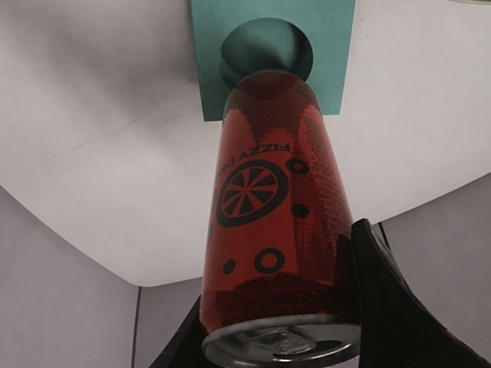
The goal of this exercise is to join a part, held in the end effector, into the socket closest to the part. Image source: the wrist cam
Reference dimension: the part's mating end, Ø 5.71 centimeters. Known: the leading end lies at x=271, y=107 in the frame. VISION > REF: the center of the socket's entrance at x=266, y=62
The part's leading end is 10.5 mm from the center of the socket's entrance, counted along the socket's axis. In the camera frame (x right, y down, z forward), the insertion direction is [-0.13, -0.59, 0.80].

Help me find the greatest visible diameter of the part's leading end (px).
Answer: 85 px

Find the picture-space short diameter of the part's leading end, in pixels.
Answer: 73 px

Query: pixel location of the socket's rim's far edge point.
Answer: x=272, y=101

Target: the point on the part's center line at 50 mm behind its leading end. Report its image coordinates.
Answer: x=275, y=158

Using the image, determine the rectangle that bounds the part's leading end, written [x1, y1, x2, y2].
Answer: [229, 68, 313, 141]

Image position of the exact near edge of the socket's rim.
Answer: x=259, y=18

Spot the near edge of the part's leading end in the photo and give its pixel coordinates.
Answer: x=265, y=68

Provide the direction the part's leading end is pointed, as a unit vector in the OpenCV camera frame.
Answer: [-0.08, -0.52, 0.85]

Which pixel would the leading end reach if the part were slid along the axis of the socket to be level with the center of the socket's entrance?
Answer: x=269, y=97

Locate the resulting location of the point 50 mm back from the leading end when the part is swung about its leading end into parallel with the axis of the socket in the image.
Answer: x=280, y=164

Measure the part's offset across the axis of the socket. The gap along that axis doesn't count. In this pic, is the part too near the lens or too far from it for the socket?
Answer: Too far

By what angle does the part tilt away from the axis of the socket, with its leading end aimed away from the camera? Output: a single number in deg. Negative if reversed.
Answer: 5

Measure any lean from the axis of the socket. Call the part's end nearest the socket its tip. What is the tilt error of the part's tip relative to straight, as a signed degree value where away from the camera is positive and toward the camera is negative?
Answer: +5°
